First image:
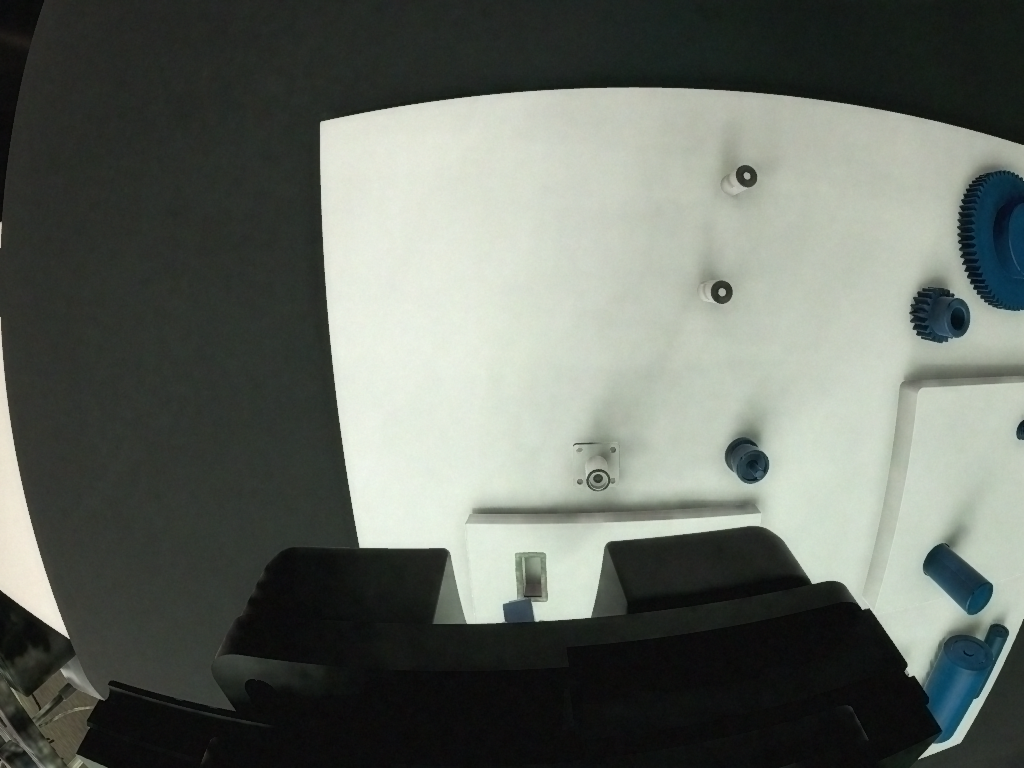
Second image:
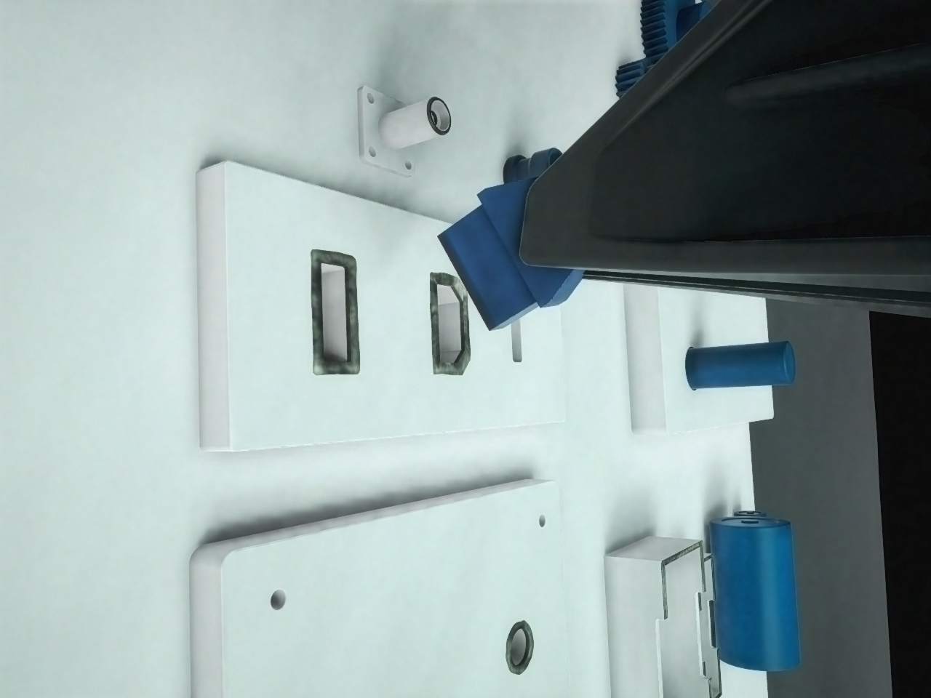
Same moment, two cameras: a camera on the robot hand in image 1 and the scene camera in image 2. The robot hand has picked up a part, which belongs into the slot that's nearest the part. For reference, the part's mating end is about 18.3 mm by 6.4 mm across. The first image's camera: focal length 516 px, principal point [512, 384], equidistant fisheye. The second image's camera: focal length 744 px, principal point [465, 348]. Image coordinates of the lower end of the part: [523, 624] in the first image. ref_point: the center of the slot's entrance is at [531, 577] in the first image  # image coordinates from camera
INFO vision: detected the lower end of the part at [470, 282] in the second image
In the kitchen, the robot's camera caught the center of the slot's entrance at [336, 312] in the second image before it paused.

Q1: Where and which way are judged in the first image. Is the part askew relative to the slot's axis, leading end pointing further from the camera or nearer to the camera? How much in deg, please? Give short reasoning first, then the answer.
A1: If it were straight, the part would be seen about 38° from end-on
It's seen about 13° from end-on
Its rear end leans 38 - 13 = 25° nearer to the camera, so its leading end points further from the camera
Final answer: further, 25°

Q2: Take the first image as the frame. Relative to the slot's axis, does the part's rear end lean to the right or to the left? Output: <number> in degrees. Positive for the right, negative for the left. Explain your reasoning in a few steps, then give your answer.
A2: Leading end at [523, 624]
10 mm back along its center line: [523, 631]
If it were straight, that would be at [520, 642]
The difference has a component of 1.3 px to the right
At about 3.09 px/mm, that's 1.3 / 3.09 = 0.4 mm
Its rear end leans asin(0.4 / 10) = 2° that way, so its leading end points to the left
Final answer: 2

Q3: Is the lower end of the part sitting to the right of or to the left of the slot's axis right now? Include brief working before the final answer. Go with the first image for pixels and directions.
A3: Leading end at [523, 624], slot at [531, 577]
Gap along the axis ≈ 32.6 mm
Pushed straight in, it lands at [530, 574]
Its miss has a component of 1.8 px to the left
Scale that way ≈ 2.52 px/mm
Offset = 1.8 / 2.52 = 0.7 mm
Final answer: left

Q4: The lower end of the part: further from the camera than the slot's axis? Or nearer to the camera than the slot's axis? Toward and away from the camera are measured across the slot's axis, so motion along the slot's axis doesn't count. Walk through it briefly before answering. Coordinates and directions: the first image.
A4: The first image: leading end at [523, 624], slot at [531, 577]
The second image: leading end at [470, 282], slot at [336, 312]
Let g be the gap along the axis, d the offset away from the first image's camera, and s the offset to the right in the first image
s ≈ -0.7 mm
In the first image it looks 16.5 mm out along the axis: 0.55 g + 0.84 d = 16.5
In the second image it looks 22.9 mm out along the axis: 0.71 g - 0.23 d + 0.67 s = 22.9
Solving: g = 32.4 mm, d = -1.6 mm
Final answer: nearer

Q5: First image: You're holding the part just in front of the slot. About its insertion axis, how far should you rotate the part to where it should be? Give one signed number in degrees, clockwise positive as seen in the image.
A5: +11°

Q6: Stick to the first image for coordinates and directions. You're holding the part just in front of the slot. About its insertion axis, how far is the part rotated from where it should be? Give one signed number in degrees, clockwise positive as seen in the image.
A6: -11°
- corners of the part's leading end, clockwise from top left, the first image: [508, 601], [526, 597], [538, 646], [520, 650]
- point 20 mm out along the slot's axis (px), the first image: [527, 606]
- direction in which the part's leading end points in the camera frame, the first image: [0.01, 0.23, 0.97]
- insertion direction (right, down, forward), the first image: [0.10, -0.20, 0.97]
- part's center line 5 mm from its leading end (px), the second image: [494, 267]
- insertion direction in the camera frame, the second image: [-0.81, 0.08, 0.58]
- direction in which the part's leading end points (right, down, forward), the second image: [-0.78, 0.48, 0.41]
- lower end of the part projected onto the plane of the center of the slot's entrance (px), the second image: [334, 304]
